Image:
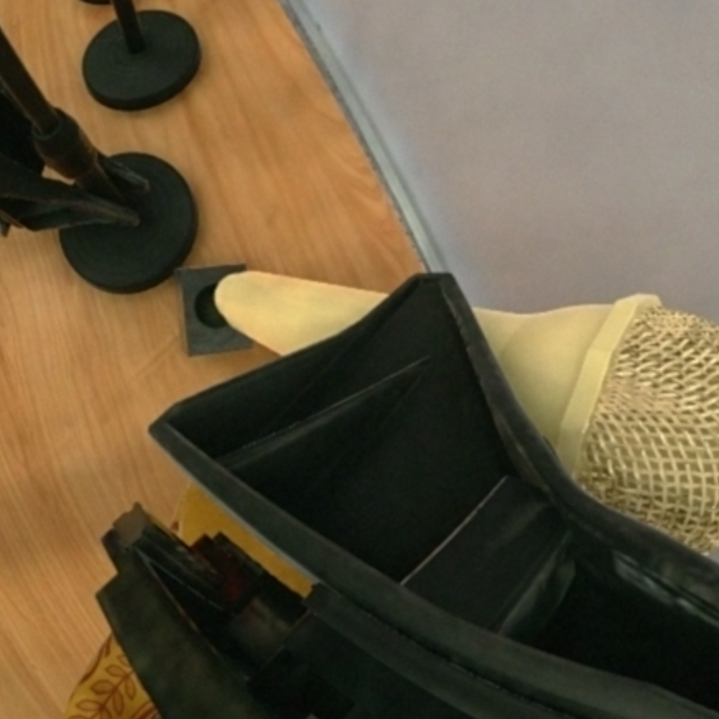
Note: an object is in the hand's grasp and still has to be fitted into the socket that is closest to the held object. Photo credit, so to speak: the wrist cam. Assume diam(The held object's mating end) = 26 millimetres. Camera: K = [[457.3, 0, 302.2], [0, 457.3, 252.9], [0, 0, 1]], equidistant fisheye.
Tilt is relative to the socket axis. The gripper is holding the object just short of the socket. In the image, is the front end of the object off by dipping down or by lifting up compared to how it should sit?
up
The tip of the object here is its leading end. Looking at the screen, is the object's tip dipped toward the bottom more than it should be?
No
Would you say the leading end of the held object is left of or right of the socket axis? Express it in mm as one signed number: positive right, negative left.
3
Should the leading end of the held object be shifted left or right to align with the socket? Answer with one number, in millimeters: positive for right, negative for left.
-3
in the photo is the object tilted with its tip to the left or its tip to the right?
left
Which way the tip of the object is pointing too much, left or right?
It points too much to the left.
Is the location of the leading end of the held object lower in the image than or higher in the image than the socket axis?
higher
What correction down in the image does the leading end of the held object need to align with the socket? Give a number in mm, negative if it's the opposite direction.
8
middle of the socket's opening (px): [216, 306]
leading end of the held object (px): [235, 296]
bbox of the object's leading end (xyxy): [214, 273, 256, 318]
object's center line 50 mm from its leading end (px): [275, 310]
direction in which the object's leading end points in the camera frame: [-0.49, -0.05, 0.87]
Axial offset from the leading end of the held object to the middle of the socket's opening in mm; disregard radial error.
Hard to tell when looking along the axis: probably 25 to 54 mm. A side view would help.
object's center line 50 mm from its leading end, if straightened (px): [268, 302]
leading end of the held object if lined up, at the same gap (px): [230, 310]
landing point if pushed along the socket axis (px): [220, 293]
